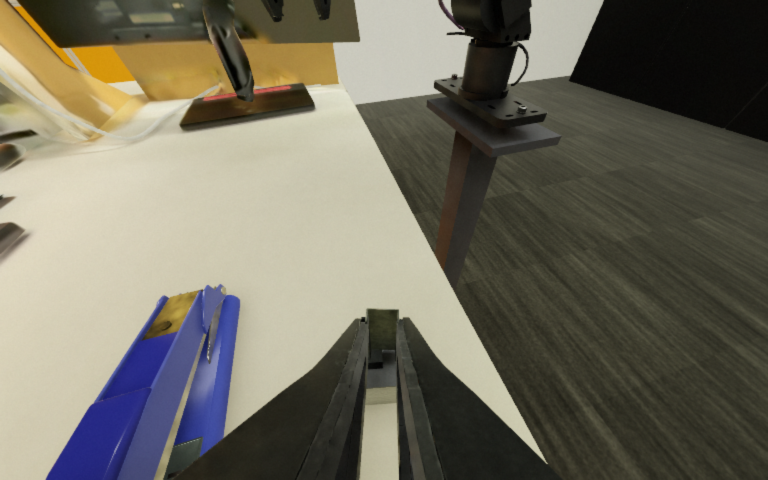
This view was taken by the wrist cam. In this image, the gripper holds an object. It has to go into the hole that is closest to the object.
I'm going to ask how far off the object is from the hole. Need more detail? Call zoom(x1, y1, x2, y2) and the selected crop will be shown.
zoom(320, 280, 460, 420)
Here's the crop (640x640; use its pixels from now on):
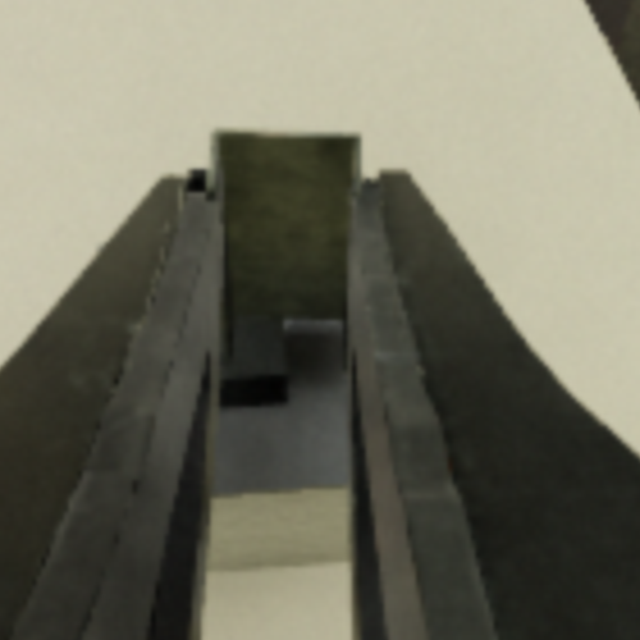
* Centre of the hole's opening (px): (208, 361)
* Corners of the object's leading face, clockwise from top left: (229, 312), (348, 316), (348, 372), (225, 367)
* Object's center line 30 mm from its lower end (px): (285, 186)
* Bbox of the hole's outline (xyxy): [129, 310, 287, 415]
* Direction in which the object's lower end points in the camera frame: [0.00, 0.74, 0.67]
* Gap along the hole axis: 3.2 mm
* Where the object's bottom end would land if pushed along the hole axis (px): (289, 352)
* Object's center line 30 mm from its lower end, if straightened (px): (272, 212)
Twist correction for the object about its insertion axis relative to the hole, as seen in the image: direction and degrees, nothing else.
counterclockwise 5°
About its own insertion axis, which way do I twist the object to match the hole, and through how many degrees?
Counterclockwise, through 5 degrees.
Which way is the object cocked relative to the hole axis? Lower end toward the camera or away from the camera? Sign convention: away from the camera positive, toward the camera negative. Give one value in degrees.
-4
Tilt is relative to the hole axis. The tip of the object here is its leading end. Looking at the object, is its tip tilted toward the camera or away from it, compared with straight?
toward
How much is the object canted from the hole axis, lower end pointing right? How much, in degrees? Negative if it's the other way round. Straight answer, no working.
-3
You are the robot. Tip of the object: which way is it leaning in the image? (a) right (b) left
b
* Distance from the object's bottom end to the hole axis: 8.3 mm
